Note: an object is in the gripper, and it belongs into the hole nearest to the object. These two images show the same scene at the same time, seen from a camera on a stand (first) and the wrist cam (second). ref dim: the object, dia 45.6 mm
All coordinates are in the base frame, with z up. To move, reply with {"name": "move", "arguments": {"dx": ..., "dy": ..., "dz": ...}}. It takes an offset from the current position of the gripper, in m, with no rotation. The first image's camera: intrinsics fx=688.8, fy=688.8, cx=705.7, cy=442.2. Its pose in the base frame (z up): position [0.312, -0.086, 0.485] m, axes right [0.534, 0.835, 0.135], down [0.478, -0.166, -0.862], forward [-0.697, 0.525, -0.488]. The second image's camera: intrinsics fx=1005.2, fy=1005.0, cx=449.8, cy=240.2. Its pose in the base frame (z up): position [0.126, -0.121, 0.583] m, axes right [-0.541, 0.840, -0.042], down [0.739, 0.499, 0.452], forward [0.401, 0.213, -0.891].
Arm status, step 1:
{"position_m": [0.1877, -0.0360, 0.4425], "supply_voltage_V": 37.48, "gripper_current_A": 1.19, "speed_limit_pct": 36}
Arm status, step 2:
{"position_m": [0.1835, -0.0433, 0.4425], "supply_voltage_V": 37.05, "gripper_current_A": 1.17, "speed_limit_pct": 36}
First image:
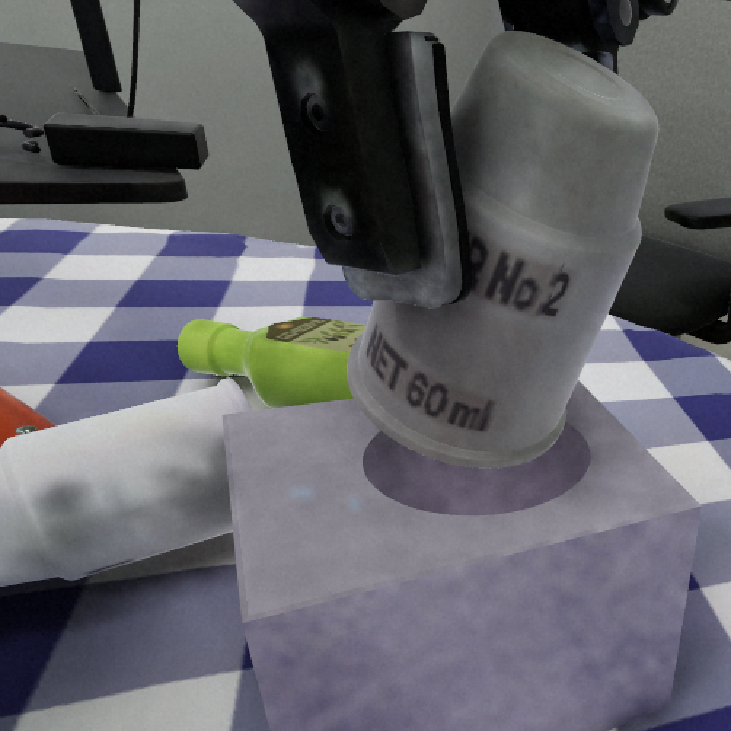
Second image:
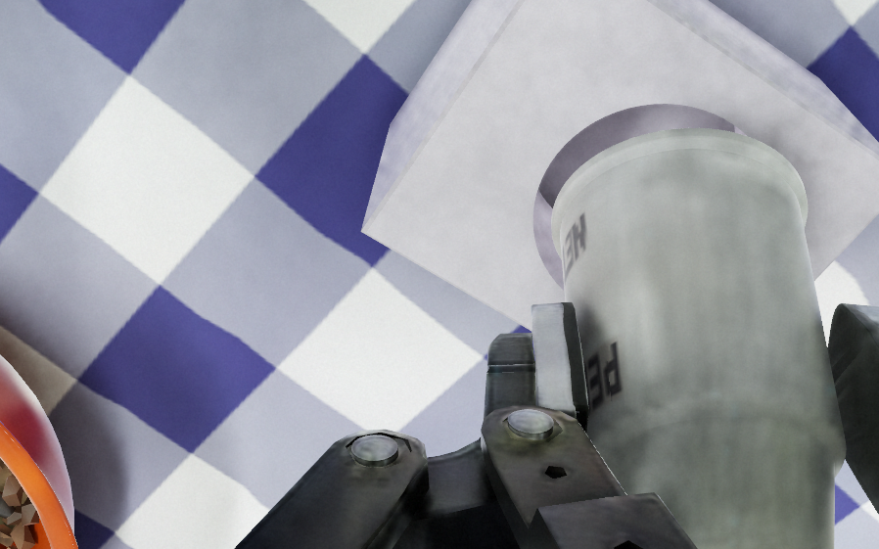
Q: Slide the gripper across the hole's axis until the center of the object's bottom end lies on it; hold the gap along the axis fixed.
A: {"name": "move", "arguments": {"dx": 0.0063, "dy": 0.0019, "dz": 0.0000}}
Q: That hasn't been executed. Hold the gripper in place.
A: {"name": "move", "arguments": {"dx": 0.0000, "dy": 0.0000, "dz": 0.0000}}
